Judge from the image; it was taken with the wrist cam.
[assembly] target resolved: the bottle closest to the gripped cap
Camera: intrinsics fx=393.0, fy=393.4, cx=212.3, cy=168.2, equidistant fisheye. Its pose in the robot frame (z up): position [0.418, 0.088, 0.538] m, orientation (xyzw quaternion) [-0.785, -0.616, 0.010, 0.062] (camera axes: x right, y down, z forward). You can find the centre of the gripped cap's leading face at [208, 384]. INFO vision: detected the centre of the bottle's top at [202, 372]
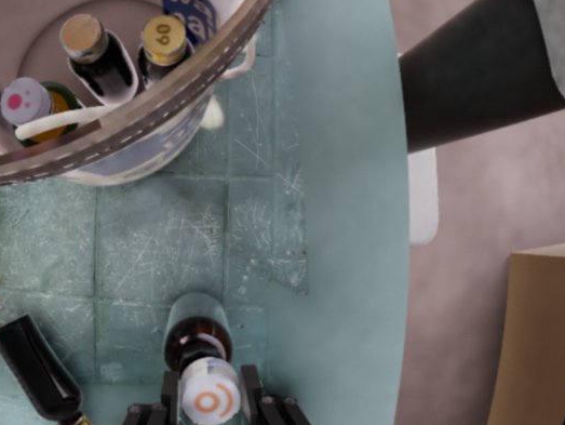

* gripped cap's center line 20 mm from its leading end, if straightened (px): [210, 401]
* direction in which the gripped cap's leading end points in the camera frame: [-0.06, 0.11, 0.99]
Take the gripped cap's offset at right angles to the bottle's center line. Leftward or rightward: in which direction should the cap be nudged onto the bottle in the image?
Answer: Leftward
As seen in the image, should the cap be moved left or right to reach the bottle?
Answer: Left
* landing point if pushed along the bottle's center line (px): [207, 375]
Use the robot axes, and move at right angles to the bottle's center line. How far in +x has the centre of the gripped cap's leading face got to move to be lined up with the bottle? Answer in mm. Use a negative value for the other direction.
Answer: -2.2
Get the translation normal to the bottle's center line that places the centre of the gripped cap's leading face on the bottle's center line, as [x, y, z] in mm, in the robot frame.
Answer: [-2.2, -2.5, 0.0]
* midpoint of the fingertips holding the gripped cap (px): [209, 380]
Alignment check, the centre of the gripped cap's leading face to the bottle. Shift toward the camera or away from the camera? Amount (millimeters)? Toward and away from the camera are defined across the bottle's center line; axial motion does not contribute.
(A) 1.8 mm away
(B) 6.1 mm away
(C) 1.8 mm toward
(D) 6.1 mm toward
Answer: C
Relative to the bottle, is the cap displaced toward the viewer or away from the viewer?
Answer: Away from the viewer
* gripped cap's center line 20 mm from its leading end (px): [211, 401]
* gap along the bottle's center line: 12.6 mm
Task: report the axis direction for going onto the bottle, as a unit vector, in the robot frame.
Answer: [0.00, 0.00, -1.00]
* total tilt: 0 deg
